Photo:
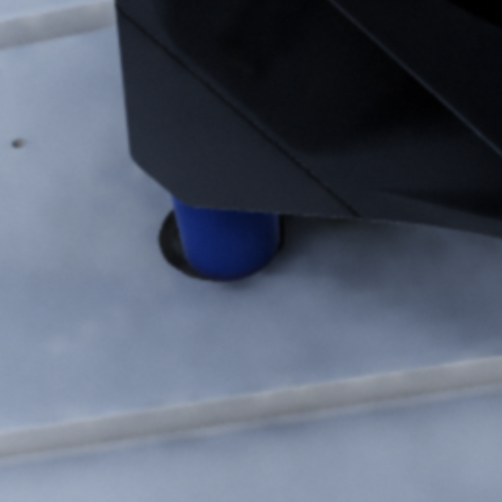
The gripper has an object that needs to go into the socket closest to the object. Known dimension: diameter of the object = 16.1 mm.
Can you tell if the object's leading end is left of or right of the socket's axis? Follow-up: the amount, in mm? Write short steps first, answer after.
Lower end at [231, 244], socket at [221, 233]
Gap along the axis ≈ 1.4 mm
Pushed straight in, it lands at [231, 249]
Its miss has a component of 9.4 px right
Scale that way ≈ 5.82 px/mm
Offset = 9.4 / 5.82 = 1.6 mm
Answer: 1.6 mm right

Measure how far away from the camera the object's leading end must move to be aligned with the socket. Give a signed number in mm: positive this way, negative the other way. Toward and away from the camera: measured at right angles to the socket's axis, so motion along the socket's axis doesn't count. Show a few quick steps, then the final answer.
Lower end at [231, 244], socket at [221, 233]
Gap along the axis ≈ 1.4 mm
Pushed straight in, it lands at [231, 249]
Its miss has a component of 16.6 px closer to the camera
Scale that way ≈ 4.16 px/mm
Offset = 16.6 / 4.16 = 4.0 mm
Answer: 4.0

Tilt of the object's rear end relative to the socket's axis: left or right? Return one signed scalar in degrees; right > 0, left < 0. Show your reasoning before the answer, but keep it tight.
Lower end at [231, 244]
10 mm back along its center line: [225, 203]
If it were straight, that would be at [229, 199]
The difference has a component of 4.6 px left
At about 6.43 px/mm, that's 4.6 / 6.43 = 0.7 mm
Its rear end leans asin(0.7 / 10) = 4° that way, so its lower end points right
Answer: -4
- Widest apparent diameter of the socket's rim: 98 px
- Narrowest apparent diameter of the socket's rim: 70 px
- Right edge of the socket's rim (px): [271, 230]
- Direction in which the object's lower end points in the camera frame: [0.23, 0.52, 0.83]
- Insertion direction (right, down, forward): [0.15, 0.57, 0.81]
